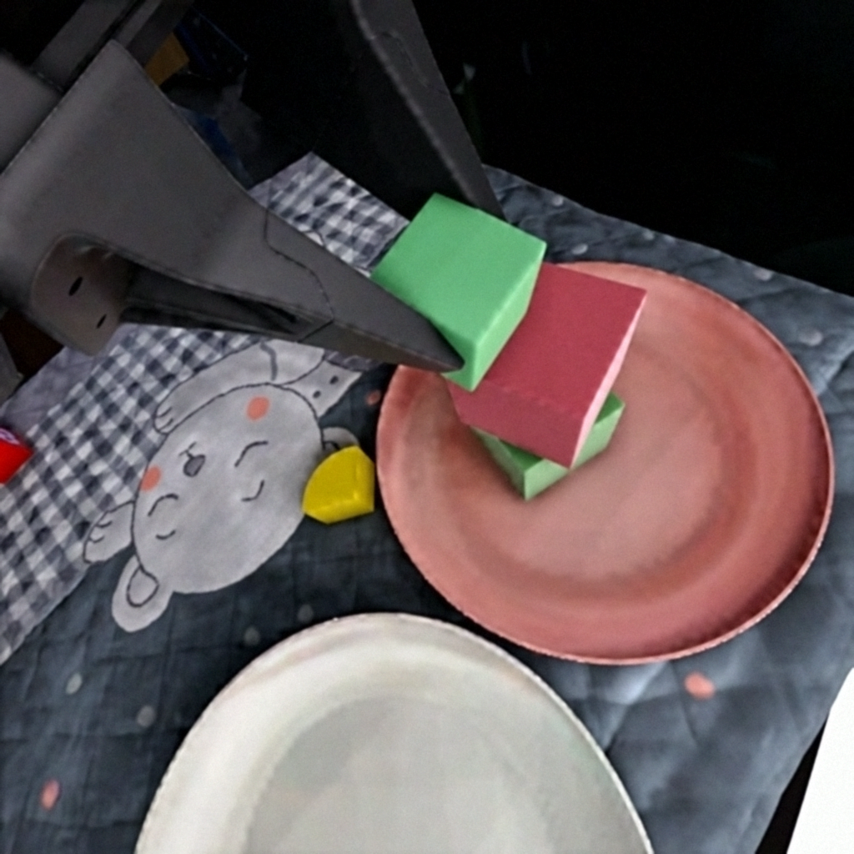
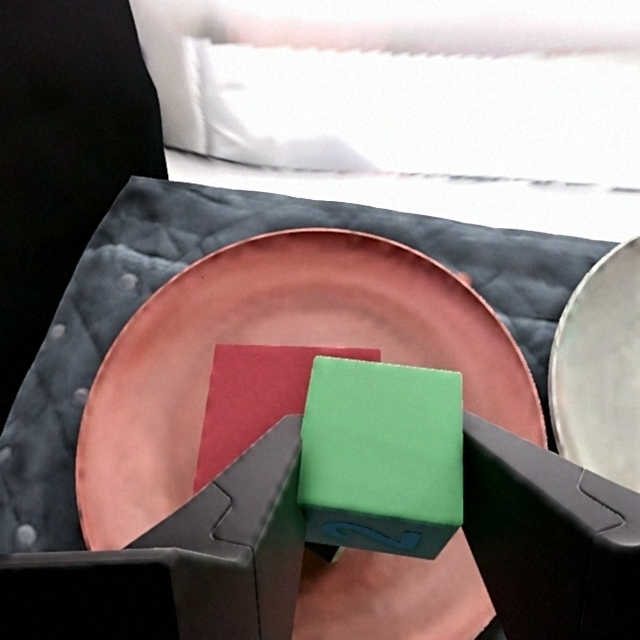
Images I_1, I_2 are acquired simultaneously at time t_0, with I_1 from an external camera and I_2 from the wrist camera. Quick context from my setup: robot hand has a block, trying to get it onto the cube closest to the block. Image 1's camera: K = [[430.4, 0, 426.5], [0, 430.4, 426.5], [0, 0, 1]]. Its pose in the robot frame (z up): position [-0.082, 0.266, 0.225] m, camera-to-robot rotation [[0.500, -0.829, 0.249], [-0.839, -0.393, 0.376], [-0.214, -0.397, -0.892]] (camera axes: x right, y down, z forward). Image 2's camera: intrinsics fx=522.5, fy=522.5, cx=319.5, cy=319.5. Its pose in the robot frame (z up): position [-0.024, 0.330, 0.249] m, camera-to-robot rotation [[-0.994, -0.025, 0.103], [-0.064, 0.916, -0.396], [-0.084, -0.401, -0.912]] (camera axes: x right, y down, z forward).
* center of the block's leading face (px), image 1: (455, 326)
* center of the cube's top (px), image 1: (541, 325)
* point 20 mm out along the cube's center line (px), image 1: (542, 282)
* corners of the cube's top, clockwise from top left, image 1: (506, 250), (649, 288), (585, 418), (437, 360)
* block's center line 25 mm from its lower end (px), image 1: (455, 271)
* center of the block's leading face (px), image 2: (372, 483)
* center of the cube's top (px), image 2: (289, 429)
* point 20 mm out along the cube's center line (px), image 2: (277, 411)
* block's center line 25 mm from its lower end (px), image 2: (380, 439)
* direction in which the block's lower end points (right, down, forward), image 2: [0.02, 0.58, 0.82]
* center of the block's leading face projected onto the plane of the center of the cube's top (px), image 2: (371, 492)
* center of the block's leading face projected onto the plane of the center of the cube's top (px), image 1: (465, 365)

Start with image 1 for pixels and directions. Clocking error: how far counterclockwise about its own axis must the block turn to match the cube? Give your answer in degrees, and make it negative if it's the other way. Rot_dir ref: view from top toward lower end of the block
4.2

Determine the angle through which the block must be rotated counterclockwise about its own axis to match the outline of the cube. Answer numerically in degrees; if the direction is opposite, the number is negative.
4.2

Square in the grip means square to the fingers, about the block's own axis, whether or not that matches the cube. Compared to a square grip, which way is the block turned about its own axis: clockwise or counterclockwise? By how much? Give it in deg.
clockwise, 10.2°

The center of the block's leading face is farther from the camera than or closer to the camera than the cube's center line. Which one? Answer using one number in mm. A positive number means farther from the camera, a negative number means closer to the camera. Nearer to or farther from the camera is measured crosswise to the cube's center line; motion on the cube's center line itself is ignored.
-11.7

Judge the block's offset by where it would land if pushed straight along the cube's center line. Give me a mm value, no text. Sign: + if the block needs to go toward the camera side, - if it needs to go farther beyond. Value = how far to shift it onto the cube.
-11.7

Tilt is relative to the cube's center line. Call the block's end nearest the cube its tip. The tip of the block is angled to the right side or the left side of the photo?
It is angled to the left side.

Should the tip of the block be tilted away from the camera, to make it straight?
No

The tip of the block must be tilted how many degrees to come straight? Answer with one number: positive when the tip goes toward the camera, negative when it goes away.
+8.5°
